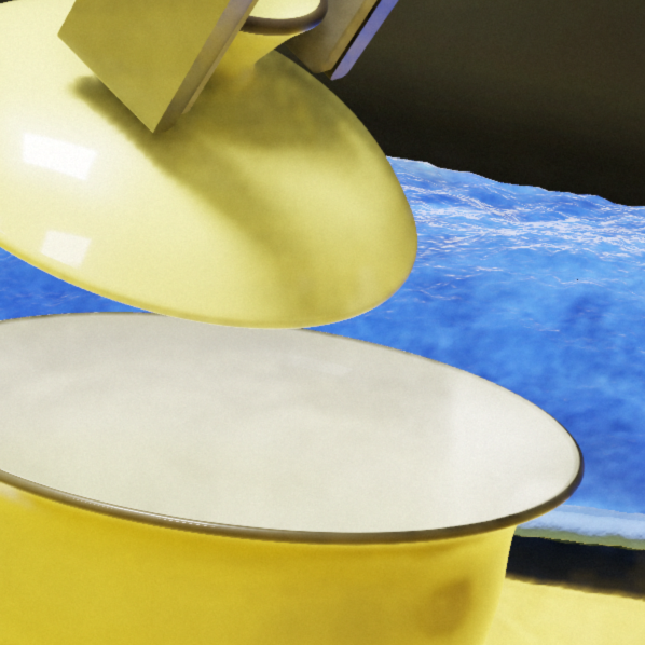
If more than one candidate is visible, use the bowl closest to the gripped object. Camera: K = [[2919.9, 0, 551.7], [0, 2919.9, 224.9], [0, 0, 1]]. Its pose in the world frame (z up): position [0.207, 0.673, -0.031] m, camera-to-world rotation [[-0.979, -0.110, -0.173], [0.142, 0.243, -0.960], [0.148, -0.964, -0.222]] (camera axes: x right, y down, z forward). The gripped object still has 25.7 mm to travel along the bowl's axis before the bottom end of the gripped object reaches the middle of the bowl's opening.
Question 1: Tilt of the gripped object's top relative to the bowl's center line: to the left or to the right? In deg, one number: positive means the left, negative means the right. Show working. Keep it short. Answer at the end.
Leading end at [155, 168]
10 mm back along its center line: [177, 107]
If it were straight, that would be at [163, 97]
The difference has a component of 15.3 px to the right
At about 7.43 px/mm, that's 15.3 / 7.43 = 2.1 mm
Its top leans asin(2.1 / 10) = 12° that way, so its leading end points to the left
=> -12
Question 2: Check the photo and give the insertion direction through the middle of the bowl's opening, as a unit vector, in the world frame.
[0.00, 0.00, -1.00]
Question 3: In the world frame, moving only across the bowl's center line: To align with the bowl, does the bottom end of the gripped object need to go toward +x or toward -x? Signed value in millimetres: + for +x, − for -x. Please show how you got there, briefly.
Move to the right ≈ 15.8 mm, along [-1.00, 0.06, 0.00]
Move away from the viewer ≈ -24.6 mm, along [-0.06, -1.00, 0.00]
x: 15.8 × -1.0 + -24.6 × -0.06 = -14.3 mm
=> -14.3
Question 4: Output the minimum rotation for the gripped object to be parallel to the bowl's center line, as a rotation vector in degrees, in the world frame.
[16, 11, 0]
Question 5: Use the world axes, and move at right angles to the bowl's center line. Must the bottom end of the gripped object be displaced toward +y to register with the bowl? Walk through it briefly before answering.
Move to the right ≈ 15.8 mm, along [-1.00, 0.06, 0.00]
Move away from the viewer ≈ -24.6 mm, along [-0.06, -1.00, 0.00]
y: 15.8 × 0.06 + -24.6 × -1.0 = 25.5 mm
=> Yes
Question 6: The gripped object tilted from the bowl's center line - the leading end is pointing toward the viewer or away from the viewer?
Away
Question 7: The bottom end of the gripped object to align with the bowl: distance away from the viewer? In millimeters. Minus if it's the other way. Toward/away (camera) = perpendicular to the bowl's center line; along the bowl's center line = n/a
-24.6
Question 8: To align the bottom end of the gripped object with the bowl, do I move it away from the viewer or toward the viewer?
Toward
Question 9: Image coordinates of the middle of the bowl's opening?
[244, 413]
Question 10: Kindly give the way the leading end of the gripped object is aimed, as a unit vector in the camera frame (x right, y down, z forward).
[-0.36, 0.82, 0.44]
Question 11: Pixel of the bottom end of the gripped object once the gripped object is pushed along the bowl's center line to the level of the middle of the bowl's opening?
[133, 347]
